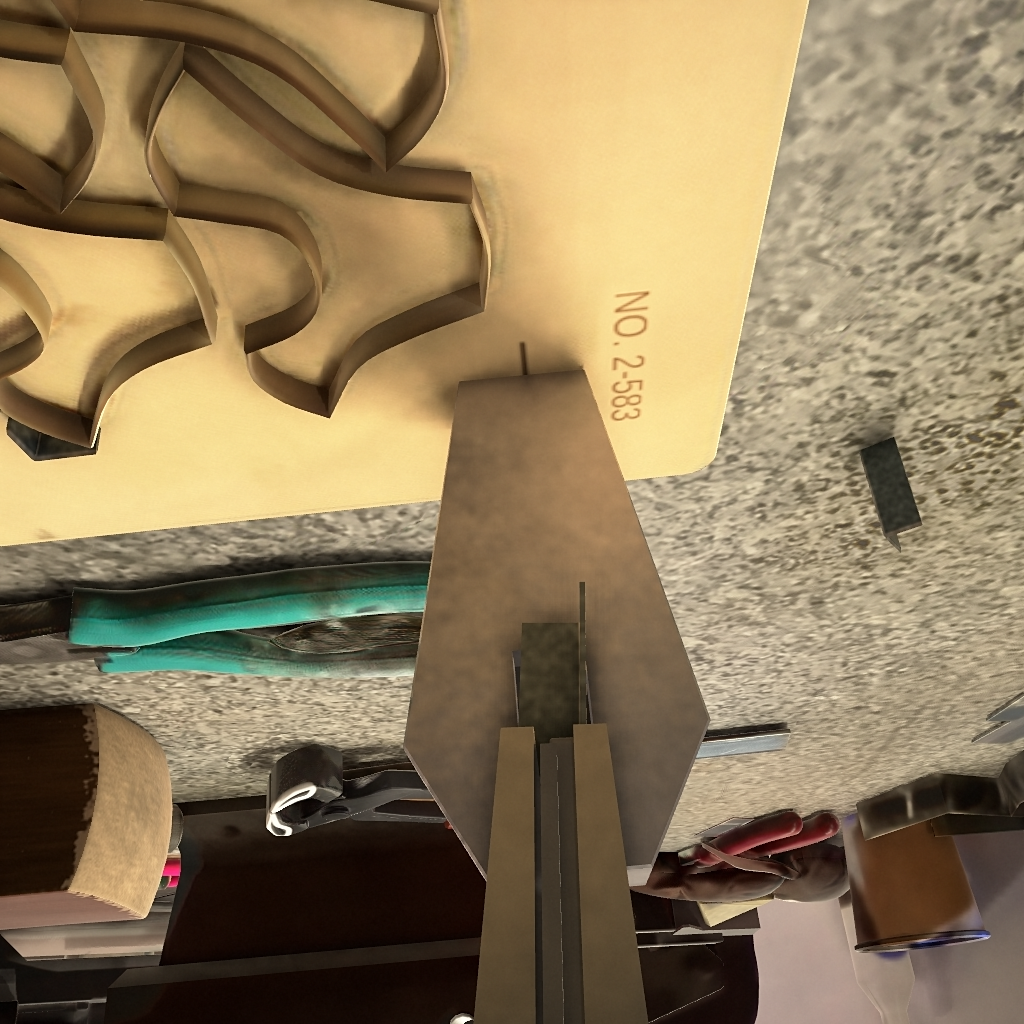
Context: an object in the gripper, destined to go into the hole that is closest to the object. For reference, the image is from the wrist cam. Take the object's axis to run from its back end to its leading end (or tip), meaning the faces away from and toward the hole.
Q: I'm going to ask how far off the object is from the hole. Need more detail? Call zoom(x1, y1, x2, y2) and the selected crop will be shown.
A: zoom(330, 440, 710, 820)
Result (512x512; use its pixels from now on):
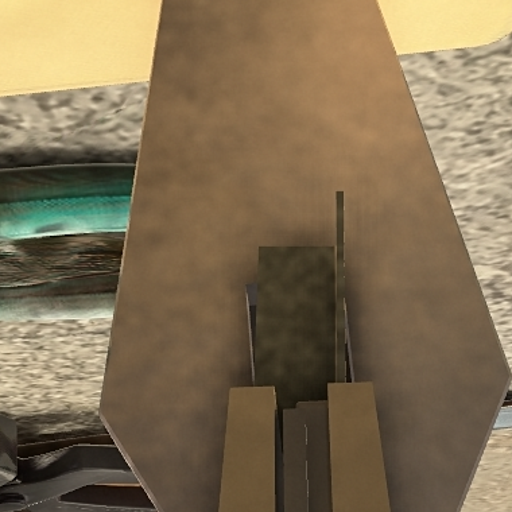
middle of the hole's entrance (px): [304, 394]
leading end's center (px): [300, 353]
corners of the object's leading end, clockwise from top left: [259, 249], [344, 249], [346, 468], [251, 467]
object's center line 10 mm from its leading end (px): [296, 307]
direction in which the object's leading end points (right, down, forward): [0.07, 0.60, 0.80]
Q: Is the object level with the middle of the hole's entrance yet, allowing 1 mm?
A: no
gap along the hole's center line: 7 mm
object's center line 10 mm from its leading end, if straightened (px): [297, 321]
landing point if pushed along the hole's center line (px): [301, 374]
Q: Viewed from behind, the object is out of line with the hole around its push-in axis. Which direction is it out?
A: Clockwise
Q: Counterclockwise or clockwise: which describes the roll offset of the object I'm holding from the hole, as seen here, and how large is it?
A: Clockwise, 6°.
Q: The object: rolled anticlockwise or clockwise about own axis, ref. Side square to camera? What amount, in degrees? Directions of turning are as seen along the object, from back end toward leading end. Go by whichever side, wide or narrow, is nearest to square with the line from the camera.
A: clockwise, 5 deg
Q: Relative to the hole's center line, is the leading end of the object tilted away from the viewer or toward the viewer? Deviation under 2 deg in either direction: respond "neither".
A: toward
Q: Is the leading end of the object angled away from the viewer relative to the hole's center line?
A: no
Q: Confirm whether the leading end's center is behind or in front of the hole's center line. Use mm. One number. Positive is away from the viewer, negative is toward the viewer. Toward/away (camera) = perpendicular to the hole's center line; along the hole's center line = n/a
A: 2
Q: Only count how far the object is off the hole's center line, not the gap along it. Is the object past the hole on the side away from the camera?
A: Yes
